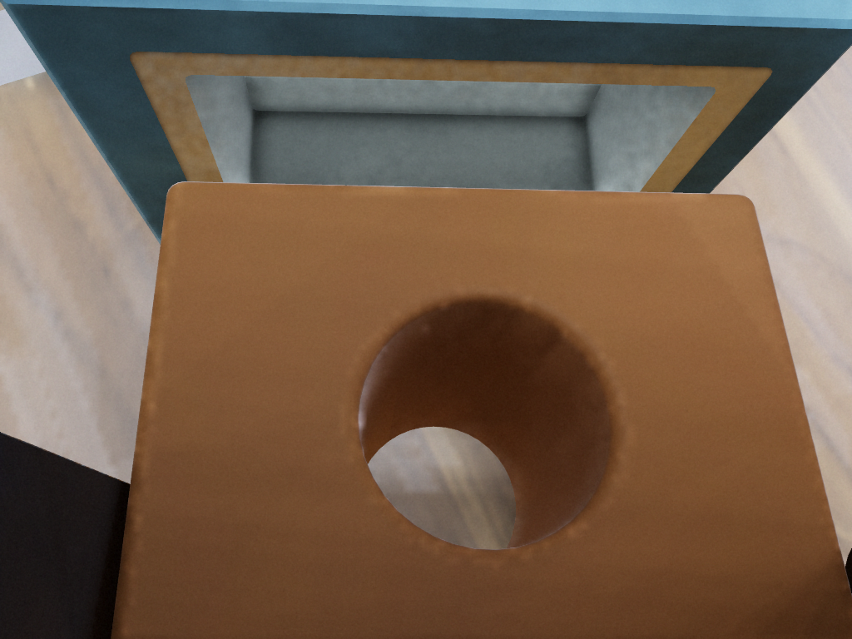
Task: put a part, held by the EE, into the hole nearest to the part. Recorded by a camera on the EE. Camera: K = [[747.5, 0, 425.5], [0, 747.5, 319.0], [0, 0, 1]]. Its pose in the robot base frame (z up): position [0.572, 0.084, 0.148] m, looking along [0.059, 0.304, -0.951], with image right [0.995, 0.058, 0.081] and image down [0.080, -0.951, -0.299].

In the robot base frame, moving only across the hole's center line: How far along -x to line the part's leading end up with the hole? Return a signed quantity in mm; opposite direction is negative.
-1.0
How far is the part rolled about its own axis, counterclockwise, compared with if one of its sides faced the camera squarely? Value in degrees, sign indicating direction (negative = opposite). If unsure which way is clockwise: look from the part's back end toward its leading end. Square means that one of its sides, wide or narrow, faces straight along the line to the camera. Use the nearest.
-8
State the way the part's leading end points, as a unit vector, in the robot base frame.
[-0.08, 0.99, -0.12]
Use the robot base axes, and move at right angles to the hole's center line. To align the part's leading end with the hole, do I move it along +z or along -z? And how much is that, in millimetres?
11.9 mm -z
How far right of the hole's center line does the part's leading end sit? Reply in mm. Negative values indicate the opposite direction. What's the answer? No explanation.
0.4
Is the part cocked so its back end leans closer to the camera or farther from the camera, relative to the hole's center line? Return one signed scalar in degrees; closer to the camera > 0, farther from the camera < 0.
7
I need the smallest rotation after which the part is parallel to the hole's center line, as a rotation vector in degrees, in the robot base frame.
[7, 1, 0]
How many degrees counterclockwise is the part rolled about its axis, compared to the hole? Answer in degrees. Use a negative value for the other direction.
-1
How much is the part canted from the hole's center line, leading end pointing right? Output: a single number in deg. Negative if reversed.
-1
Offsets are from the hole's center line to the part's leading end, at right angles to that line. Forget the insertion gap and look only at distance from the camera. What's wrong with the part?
Too close to the camera.
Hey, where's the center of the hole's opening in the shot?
(439, 179)
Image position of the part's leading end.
(446, 283)
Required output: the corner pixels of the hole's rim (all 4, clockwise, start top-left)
(182, 74), (719, 86), (598, 245), (246, 244)
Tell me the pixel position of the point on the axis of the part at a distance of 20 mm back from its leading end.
(455, 458)
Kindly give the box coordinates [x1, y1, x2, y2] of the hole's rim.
[182, 74, 719, 245]
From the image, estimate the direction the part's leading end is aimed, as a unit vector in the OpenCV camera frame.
[-0.03, -0.91, 0.41]
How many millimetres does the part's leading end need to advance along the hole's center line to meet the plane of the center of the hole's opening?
19.4 mm
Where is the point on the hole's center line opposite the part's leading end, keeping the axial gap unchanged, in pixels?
(444, 315)
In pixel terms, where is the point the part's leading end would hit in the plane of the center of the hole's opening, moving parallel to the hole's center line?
(440, 133)
